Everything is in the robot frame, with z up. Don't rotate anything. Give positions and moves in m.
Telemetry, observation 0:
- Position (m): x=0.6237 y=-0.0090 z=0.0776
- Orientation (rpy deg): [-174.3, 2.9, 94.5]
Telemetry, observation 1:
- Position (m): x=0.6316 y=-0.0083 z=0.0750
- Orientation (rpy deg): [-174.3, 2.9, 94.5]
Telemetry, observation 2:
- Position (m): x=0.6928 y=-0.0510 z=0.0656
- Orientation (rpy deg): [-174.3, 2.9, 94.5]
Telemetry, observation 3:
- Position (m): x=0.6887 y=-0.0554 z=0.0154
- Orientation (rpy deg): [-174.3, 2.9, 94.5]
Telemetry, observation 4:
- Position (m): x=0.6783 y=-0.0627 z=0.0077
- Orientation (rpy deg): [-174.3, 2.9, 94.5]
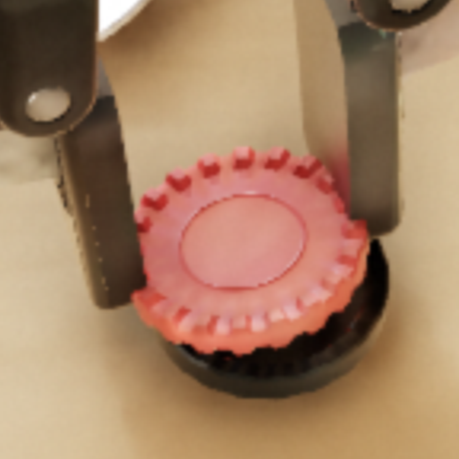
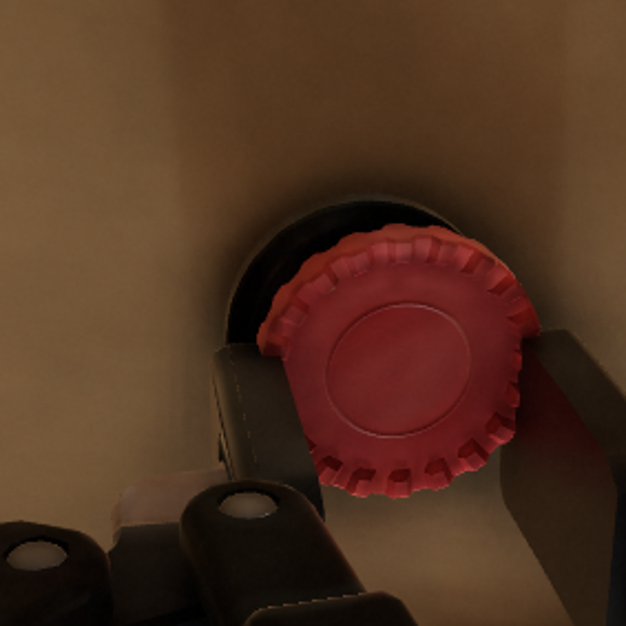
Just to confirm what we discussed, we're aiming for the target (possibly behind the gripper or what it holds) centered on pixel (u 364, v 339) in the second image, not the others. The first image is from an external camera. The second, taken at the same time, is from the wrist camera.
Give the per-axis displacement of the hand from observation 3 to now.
x=-0.0104 y=-0.0073 z=-0.0077
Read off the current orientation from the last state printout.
[-174.3, 2.9, 94.5]
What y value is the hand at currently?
-0.0627 m
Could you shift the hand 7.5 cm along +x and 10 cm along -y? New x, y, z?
x=0.7533 y=-0.1627 z=0.0077
